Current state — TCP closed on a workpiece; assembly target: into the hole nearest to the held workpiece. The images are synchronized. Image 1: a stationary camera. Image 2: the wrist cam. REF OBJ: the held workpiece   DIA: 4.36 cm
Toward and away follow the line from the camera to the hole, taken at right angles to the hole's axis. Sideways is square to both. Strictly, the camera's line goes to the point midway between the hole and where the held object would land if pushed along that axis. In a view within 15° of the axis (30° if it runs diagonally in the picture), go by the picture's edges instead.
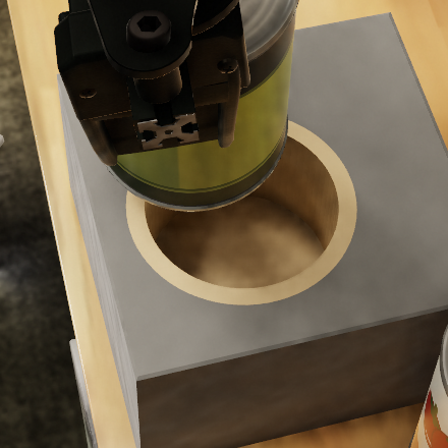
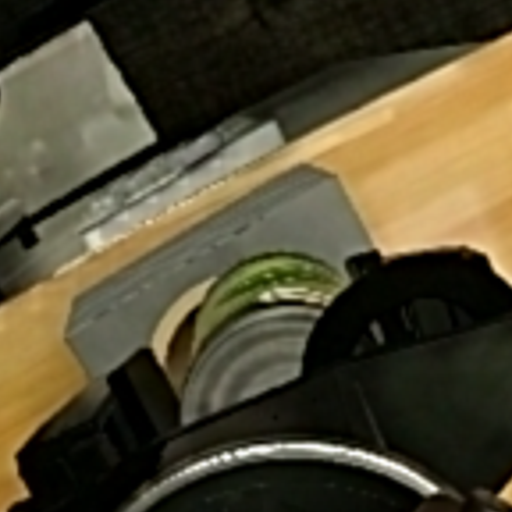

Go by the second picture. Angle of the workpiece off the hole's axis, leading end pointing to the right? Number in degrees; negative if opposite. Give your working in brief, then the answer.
Leading end at x=280, y=332
30 mm back along its center line: x=285, y=368
If it were straight, that would be at x=302, y=366
The difference has a component of 16.2 px to the left
At about 4.46 px/mm, that's 16.2 / 4.46 = 3.6 mm
Its back end leans asin(3.6 / 30) = 7° that way, so its leading end points to the right
=> 7
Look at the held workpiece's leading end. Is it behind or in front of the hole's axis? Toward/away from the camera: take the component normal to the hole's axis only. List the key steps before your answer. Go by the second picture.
The second picture: leading end at x=280, y=332, hole at x=245, y=367
The first picture: leading end at x=191, y=126, hole at x=242, y=204
Let g be the gap along the axis, d the offset away from the second picture's camera, and s the offset to the right in the second picture
s ≈ 12.5 mm
In the second picture it looks -4.7 mm out along the axis: 0.32 g + 0.95 d - 0.08 s = -4.7
In the first picture it looks 16.9 mm out along the axis: 0.54 g + 0.22 d + 0.81 s = 16.9
Solving: g = 16.4 mm, d = -9.4 mm
=> in front
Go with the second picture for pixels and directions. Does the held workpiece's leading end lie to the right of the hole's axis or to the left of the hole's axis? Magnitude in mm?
12.5 mm right
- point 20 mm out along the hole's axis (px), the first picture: x=244, y=154
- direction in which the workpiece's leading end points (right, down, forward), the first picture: [-0.06, 0.41, 0.91]
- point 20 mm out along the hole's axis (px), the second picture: x=255, y=390
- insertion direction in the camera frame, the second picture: [-0.20, -0.30, 0.93]
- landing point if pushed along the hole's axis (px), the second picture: x=270, y=317
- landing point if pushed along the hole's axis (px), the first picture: x=191, y=166
